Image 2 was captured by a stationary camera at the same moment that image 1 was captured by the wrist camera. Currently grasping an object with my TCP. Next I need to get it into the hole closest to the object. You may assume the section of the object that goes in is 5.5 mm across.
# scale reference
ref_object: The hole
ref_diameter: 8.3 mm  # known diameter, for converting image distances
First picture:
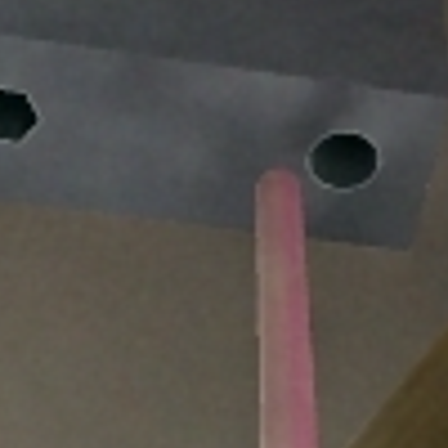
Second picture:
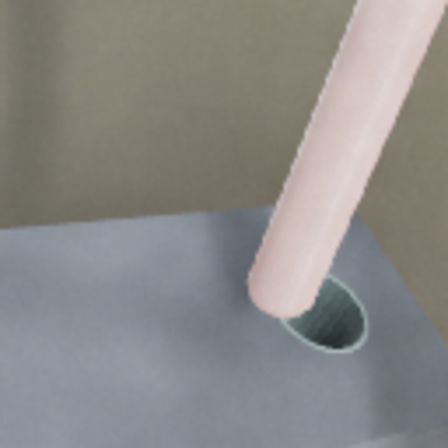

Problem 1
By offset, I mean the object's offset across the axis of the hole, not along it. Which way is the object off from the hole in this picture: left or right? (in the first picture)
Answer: left
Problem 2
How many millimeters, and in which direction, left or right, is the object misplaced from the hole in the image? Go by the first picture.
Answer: 8.1 mm, left
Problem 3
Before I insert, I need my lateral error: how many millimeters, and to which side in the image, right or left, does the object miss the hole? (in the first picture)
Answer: 8.1 mm, left
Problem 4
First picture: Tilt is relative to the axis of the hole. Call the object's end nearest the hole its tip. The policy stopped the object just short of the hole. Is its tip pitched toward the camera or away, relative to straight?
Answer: Its tip is pitched away from the camera.
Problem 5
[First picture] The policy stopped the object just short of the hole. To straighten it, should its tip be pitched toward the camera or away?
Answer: Its tip should be pitched toward the camera.
